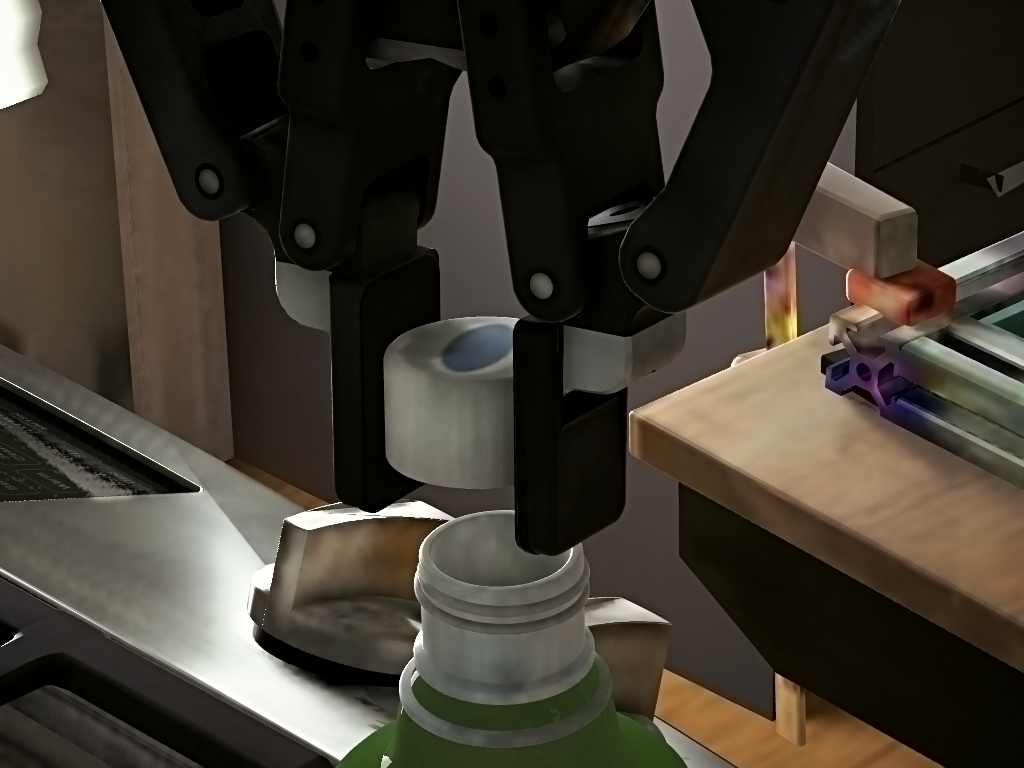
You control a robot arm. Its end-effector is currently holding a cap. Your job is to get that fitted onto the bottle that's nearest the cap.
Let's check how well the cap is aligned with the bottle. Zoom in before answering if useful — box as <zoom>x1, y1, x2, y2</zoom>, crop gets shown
<zoom>270, 220, 680, 630</zoom>
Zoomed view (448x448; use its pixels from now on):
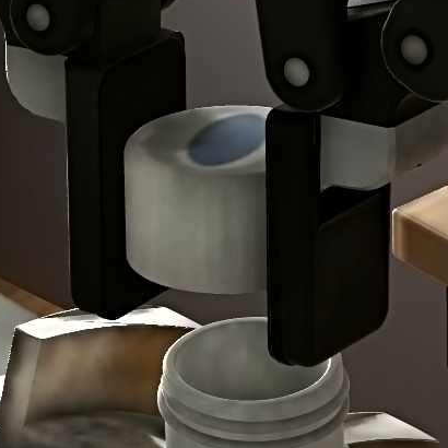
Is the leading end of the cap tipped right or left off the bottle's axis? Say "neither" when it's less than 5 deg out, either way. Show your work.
Leading end at [232, 252]
10 mm back along its center line: [230, 186]
If it were straight, that would be at [231, 189]
The difference has a component of 0.4 px left
At about 7.16 px/mm, that's 0.4 / 7.16 = 0.1 mm
Its back end leans asin(0.1 / 10) = 1° that way, so its leading end points right
Answer: neither
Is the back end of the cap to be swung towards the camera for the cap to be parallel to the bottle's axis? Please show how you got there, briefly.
If it were straight, the cap would be seen about 61° from end-on
It's seen about 67° from end-on
Its back end leans 67 - 61 = 6° away from the camera, so its leading end points towards the camera
Answer: yes
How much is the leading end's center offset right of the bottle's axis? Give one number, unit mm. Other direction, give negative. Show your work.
Leading end at [232, 252], bottle at [252, 359]
Gap along the axis ≈ 17.9 mm
Pushed straight on, it lands at [235, 361]
Its miss has a component of 16.5 px left
Scale that way ≈ 6.99 px/mm
Offset = 16.5 / 6.99 = 2.4 mm
Answer: -2.4
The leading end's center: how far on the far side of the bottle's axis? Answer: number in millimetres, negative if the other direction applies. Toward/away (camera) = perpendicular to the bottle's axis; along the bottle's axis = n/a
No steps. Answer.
-0.5
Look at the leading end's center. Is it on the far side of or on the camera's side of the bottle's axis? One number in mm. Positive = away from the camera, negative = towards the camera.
-0.5
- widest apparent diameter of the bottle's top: 180 px
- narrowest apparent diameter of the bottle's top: 92 px
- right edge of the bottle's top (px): [343, 357]
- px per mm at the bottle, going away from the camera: 3.6
